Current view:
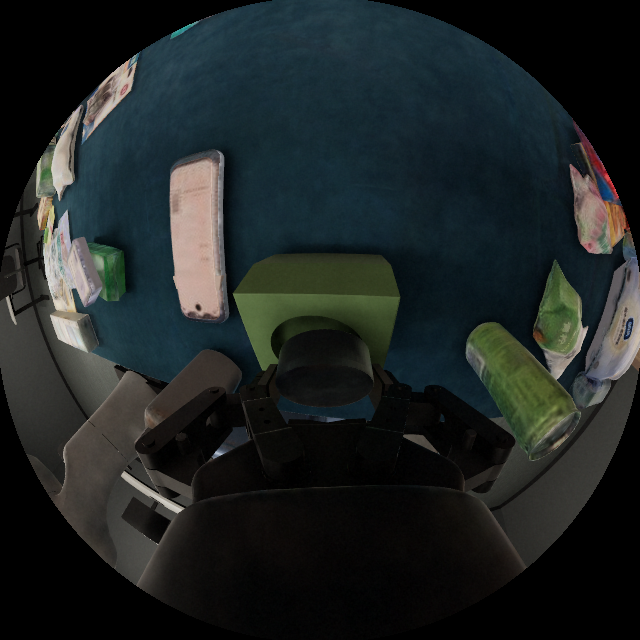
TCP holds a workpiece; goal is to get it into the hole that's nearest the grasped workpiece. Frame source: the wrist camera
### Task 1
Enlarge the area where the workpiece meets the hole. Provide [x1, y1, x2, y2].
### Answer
[240, 240, 420, 420]
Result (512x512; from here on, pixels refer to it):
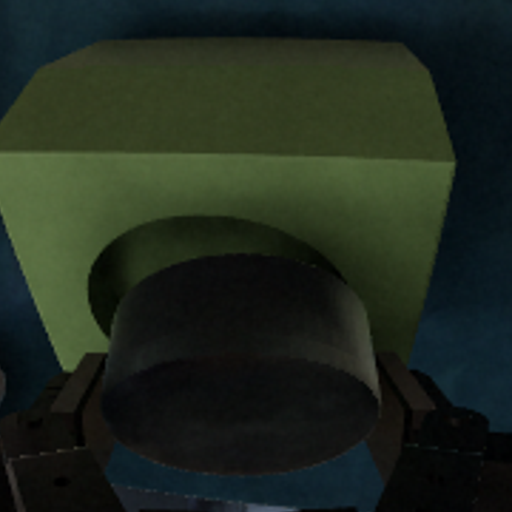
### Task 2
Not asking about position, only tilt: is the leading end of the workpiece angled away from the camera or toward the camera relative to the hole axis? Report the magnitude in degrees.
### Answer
toward, 3.5 degrees
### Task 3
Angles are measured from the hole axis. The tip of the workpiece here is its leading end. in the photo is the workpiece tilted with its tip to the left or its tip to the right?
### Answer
left
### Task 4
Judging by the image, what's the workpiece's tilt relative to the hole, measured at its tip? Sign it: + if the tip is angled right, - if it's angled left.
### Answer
-6.6°
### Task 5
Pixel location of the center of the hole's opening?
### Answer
(219,317)
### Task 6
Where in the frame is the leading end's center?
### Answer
(240,336)
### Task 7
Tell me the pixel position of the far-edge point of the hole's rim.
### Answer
(210,390)
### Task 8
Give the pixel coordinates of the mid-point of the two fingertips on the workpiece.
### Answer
(240,393)
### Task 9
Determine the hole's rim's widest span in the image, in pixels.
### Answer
271 px
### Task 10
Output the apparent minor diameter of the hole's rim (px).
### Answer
172 px
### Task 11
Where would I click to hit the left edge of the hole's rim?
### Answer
(87,296)
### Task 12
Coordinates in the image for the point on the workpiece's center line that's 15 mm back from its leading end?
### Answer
(241,391)
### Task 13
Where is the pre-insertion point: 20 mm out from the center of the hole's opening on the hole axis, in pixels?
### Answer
(208,384)
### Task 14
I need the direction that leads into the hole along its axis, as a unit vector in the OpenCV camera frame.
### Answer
[0.11, -0.67, 0.73]
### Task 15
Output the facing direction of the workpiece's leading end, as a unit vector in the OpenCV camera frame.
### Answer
[0.00, -0.72, 0.69]
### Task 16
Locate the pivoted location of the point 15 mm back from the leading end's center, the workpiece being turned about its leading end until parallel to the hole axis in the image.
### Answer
(234,388)
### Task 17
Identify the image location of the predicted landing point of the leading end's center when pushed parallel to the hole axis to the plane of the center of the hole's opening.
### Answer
(243,317)
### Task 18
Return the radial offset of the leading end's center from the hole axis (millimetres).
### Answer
5.9 mm
